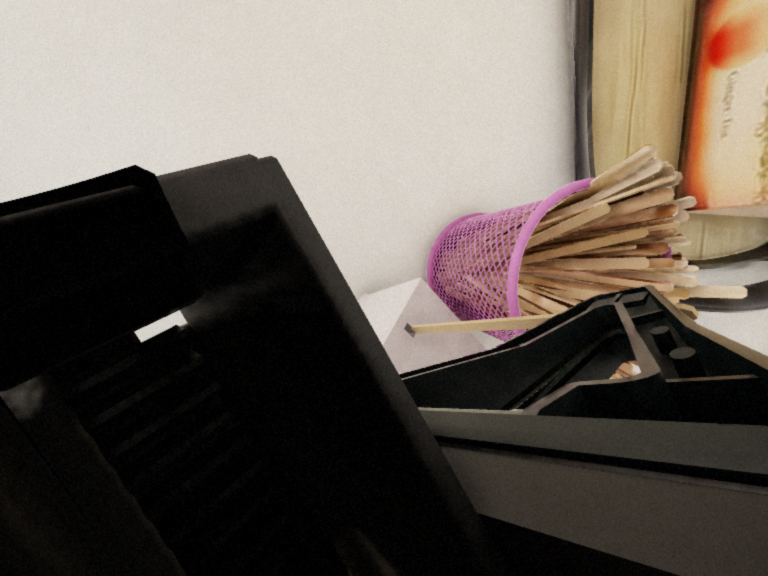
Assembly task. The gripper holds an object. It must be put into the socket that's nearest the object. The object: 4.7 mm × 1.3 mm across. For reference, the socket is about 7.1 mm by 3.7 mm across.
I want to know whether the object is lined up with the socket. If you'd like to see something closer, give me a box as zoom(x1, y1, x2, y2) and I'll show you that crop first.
zoom(360, 280, 460, 380)
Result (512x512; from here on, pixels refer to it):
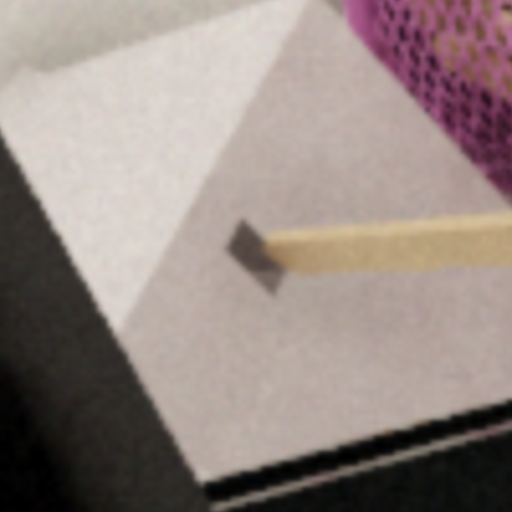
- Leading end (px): [276, 253]
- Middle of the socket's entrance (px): [258, 257]
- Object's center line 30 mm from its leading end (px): [481, 241]
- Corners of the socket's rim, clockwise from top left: [242, 218], [289, 266], [273, 297], [225, 249]
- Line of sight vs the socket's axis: 42 deg
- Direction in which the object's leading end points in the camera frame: [-0.46, 0.13, 0.88]
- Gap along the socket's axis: 5.6 mm
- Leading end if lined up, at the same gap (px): [297, 251]

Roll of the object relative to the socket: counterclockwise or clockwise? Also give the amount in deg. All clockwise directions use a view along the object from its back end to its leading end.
Unclear from this view: somewhere between 12 deg clockwise and 20 deg counterclockwise. I'd look again from closer, or from another side.

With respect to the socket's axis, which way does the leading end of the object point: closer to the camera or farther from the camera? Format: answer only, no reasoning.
Farther

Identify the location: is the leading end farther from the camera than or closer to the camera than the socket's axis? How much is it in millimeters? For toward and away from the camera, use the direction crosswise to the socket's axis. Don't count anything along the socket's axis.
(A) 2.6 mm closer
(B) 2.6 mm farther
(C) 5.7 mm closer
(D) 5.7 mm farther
A
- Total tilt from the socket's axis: 11 deg
